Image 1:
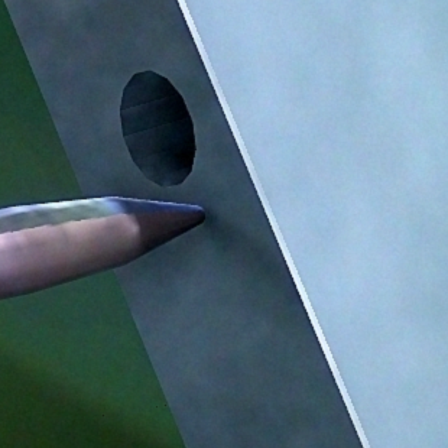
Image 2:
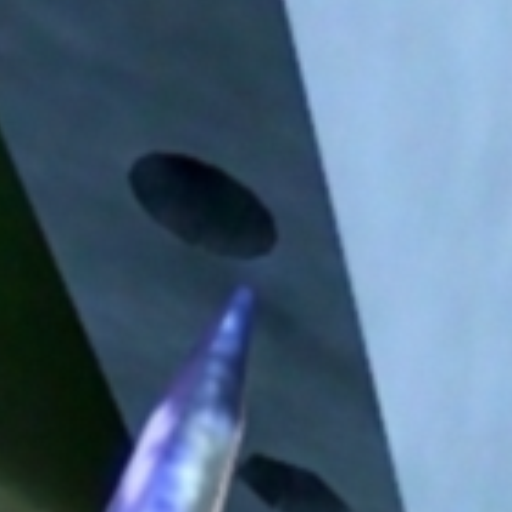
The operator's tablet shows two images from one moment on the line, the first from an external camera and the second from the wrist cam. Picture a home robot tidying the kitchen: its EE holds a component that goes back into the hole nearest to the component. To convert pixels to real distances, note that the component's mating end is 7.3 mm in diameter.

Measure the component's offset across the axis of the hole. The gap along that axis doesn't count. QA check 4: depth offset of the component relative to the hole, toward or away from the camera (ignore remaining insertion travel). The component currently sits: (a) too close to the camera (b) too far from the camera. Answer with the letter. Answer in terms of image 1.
a

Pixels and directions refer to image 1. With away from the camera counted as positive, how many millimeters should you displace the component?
3.1 mm

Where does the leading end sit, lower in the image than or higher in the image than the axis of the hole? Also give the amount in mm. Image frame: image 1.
lower, 9.6 mm

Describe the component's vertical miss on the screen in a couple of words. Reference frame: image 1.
Too far down

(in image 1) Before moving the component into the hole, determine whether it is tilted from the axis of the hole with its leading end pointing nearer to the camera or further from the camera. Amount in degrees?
further, 9.0 degrees
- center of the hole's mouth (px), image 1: (157, 129)
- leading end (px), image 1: (198, 215)
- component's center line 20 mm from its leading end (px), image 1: (54, 243)
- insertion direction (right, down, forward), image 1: [0.77, -0.23, 0.60]
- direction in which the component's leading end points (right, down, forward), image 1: [0.69, -0.12, 0.71]
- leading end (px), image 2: (242, 293)
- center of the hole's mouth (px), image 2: (202, 207)
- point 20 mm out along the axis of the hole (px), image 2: (83, 421)
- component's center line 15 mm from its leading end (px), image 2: (187, 448)
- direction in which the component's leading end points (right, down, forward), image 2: [0.29, -0.84, 0.45]
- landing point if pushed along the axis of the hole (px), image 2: (245, 289)
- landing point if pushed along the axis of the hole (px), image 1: (202, 213)
